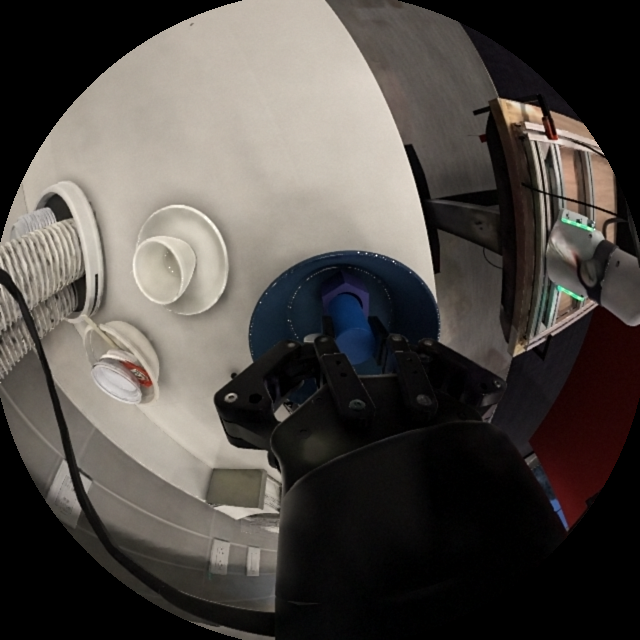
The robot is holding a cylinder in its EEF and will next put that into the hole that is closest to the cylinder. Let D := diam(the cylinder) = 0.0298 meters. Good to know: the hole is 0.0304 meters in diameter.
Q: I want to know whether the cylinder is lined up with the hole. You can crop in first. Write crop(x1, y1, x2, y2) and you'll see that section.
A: crop(290, 280, 390, 380)
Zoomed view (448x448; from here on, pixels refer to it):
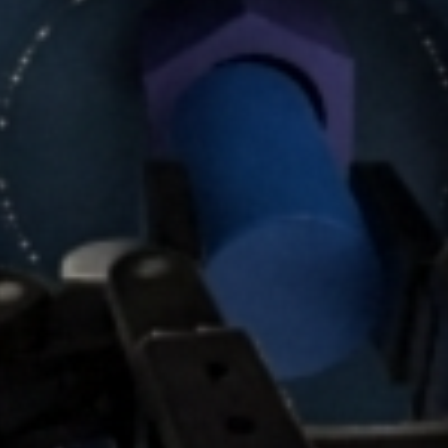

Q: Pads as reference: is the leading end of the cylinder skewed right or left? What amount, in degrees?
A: 0°

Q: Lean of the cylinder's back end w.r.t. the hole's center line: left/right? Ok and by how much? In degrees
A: right, 1°

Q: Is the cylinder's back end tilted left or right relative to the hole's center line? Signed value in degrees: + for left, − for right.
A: -1

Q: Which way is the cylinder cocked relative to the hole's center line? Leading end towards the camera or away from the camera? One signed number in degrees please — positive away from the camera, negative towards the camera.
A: 2

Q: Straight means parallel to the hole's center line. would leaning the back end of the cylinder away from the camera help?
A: yes
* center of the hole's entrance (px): (251, 123)
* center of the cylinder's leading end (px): (240, 131)
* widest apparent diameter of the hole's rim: 151 px
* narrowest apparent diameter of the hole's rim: 133 px
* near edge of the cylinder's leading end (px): (222, 64)
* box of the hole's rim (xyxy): [176, 54, 326, 188]
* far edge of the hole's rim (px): (267, 186)
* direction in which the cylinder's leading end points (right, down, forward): [-0.03, -0.47, 0.88]
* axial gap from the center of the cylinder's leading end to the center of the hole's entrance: 0.0024 m
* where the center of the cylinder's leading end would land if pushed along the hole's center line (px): (239, 126)
